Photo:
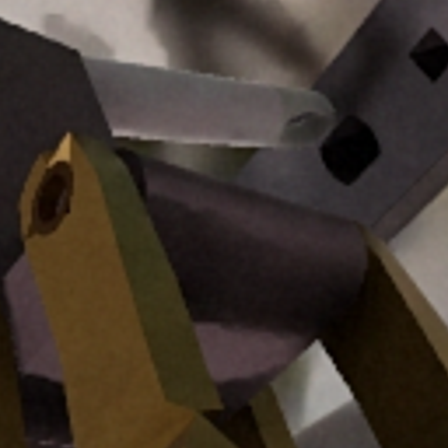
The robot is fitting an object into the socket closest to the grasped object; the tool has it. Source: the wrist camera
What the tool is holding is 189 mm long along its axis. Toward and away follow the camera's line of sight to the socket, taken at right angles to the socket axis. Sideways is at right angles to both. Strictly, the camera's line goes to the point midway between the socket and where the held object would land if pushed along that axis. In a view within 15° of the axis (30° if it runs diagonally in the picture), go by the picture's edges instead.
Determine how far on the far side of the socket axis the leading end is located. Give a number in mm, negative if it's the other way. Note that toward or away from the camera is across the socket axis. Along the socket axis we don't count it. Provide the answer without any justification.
+1

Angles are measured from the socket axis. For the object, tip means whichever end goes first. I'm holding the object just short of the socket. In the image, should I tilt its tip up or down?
Up

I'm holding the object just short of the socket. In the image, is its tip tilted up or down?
Down
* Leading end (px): (325, 121)
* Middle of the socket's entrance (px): (349, 150)
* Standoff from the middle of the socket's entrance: 4 mm
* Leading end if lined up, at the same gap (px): (340, 153)
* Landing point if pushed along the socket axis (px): (334, 118)
